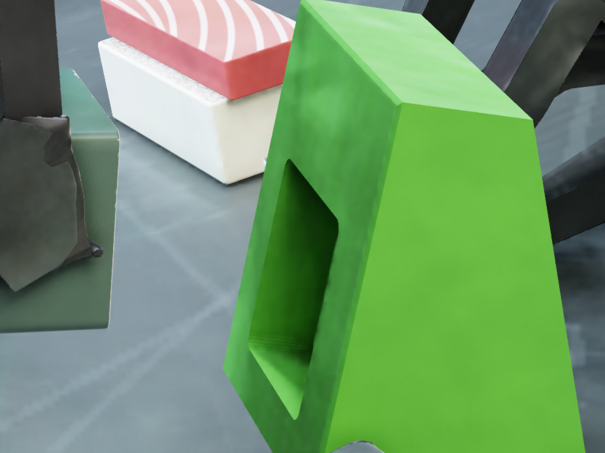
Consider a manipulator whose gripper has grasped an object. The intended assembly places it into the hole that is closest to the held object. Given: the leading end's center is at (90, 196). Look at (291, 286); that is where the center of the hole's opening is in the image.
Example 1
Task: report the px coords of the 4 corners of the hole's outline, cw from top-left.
(287, 155), (340, 223), (296, 424), (246, 344)
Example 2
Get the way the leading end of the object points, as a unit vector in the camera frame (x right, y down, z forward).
[0.95, -0.03, 0.30]
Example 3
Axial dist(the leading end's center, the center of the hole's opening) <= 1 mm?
no
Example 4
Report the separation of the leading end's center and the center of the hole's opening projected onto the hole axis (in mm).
39 mm
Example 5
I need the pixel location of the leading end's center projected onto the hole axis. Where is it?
(83, 262)
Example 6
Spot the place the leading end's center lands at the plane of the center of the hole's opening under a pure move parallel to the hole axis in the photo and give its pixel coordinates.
(298, 221)
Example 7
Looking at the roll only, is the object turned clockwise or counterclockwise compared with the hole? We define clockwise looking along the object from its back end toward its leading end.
clockwise
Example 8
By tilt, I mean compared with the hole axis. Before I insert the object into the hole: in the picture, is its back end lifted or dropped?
Dropped
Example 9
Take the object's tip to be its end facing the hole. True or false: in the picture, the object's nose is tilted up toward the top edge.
True
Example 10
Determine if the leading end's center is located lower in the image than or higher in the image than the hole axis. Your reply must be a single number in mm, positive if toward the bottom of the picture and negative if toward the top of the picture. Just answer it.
-12
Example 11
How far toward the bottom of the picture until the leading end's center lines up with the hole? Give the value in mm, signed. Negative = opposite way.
12
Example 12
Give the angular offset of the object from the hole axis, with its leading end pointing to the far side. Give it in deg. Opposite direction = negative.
1
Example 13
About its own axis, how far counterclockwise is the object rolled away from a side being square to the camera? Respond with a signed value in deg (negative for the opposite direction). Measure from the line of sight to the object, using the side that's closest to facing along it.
-21
